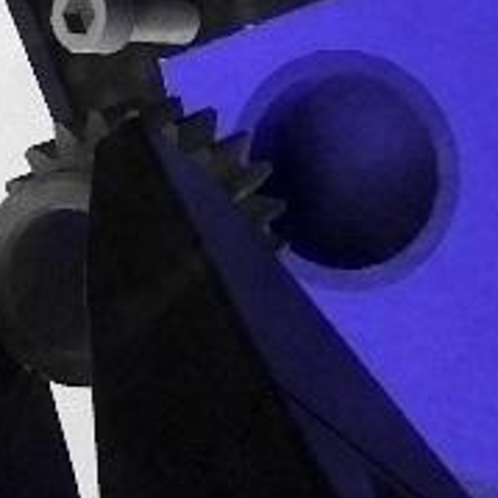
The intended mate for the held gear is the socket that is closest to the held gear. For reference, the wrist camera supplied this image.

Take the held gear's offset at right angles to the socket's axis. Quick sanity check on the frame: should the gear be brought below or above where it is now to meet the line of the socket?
Above
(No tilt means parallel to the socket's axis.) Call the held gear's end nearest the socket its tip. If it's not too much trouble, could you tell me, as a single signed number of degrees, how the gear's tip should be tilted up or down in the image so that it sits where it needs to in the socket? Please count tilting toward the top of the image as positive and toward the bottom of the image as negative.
-6.8°
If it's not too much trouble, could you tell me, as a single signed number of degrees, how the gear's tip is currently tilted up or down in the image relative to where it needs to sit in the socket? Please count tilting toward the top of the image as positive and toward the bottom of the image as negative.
+6.8°
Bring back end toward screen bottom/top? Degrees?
Toward screen top, 6.8°
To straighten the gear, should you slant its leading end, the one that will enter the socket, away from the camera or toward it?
toward
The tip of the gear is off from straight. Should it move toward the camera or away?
toward
